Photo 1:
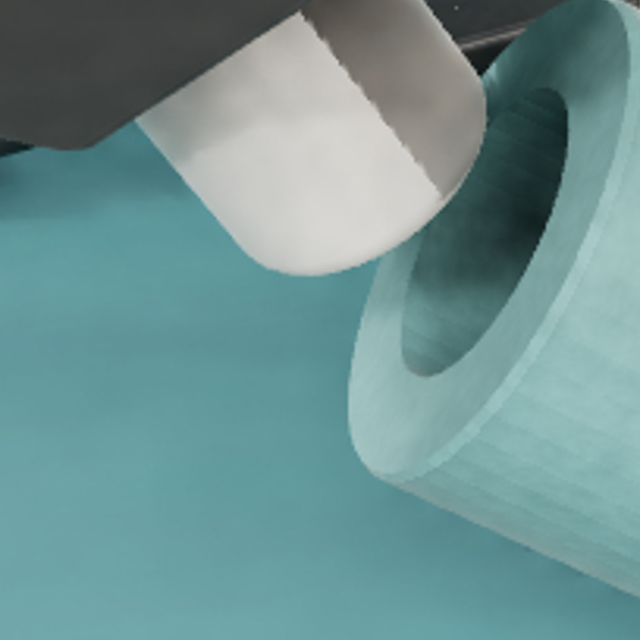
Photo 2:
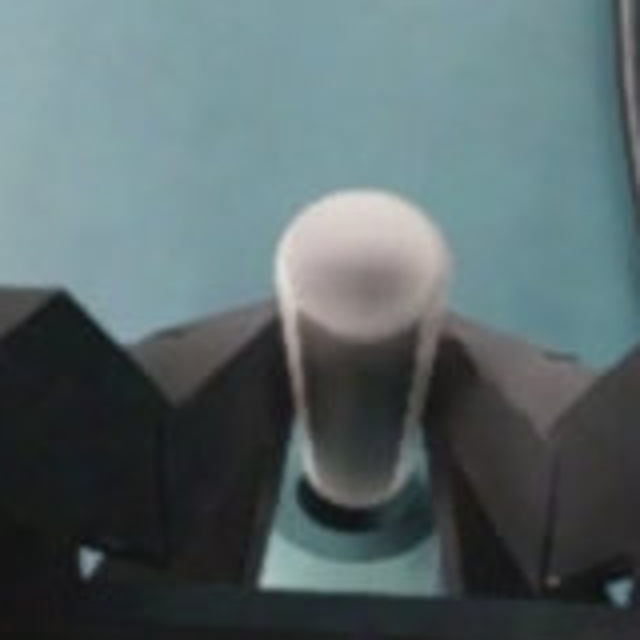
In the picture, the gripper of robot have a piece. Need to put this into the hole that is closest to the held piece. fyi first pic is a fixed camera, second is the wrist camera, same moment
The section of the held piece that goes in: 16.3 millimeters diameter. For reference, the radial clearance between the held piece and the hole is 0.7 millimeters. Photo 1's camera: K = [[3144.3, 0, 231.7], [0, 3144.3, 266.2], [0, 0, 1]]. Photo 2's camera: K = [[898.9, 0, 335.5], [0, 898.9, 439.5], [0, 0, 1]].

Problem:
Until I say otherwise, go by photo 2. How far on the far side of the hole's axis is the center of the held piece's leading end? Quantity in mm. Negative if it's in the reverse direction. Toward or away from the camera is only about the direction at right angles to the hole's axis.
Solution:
0.3
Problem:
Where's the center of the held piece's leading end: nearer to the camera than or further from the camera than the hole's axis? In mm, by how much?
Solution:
0.3 mm further
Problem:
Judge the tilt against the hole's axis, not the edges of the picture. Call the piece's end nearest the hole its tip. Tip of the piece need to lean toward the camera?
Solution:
Yes
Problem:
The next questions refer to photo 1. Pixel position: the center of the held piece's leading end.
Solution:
[373, 179]
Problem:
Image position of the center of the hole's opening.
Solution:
[482, 231]
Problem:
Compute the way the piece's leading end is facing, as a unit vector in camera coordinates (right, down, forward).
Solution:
[0.54, 0.65, 0.54]
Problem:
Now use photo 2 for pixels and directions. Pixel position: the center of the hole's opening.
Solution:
[352, 491]
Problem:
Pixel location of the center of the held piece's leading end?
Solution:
[357, 459]
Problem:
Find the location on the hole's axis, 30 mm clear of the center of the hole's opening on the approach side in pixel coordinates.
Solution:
[363, 336]
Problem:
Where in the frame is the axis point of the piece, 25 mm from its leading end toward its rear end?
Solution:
[360, 397]
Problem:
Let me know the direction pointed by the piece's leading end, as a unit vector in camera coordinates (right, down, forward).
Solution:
[0.00, 0.33, 0.94]
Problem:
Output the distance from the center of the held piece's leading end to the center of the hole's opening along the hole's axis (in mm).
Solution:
6.9
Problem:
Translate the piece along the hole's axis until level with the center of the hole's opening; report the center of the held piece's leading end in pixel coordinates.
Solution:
[355, 490]
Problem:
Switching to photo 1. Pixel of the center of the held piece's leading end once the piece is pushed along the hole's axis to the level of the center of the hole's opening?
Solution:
[479, 230]
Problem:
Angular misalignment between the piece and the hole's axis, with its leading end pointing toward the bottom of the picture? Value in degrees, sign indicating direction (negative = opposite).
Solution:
22
